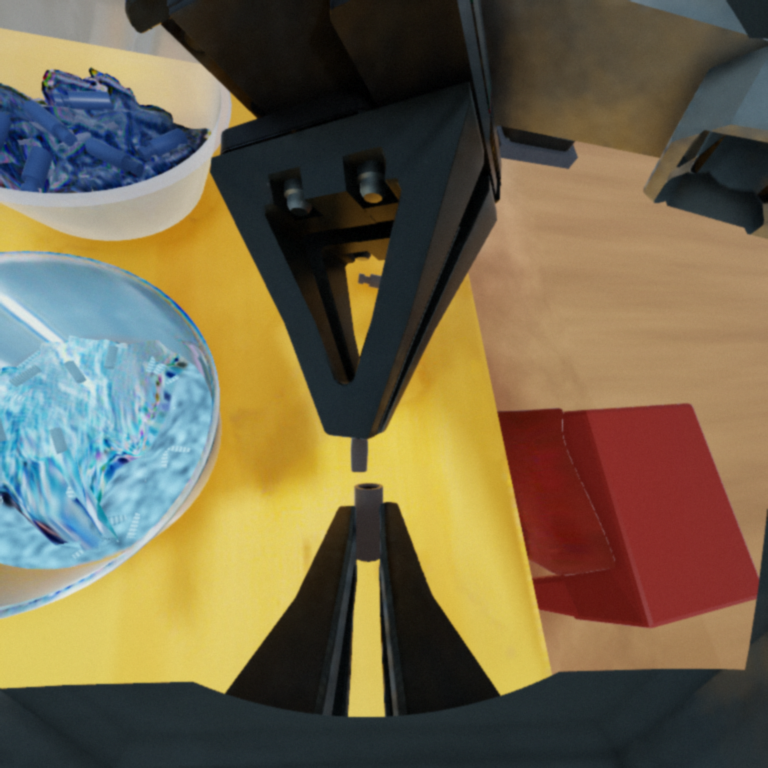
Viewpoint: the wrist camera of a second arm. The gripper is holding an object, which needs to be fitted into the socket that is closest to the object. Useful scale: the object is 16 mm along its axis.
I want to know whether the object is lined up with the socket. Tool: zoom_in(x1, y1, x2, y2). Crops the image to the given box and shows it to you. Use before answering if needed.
zoom_in(300, 430, 400, 530)
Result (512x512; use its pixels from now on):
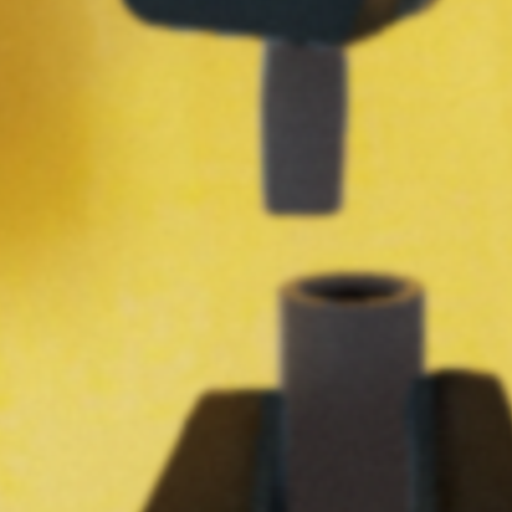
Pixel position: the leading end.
[302, 210]
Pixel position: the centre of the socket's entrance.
[351, 288]
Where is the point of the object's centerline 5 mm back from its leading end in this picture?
[303, 121]
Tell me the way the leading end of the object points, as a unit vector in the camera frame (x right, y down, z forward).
[-0.01, 1.00, -0.07]
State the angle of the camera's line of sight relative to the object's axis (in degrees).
80
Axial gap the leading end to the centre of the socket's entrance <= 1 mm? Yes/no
No
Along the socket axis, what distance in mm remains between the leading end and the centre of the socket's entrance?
5 mm
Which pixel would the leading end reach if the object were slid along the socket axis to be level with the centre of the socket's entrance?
[300, 291]
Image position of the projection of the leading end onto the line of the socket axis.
[352, 208]
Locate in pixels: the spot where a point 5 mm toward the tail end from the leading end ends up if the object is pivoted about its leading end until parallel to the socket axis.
[304, 121]
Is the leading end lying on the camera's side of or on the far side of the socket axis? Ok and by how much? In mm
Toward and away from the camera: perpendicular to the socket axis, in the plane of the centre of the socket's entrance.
1 mm to the camera's side
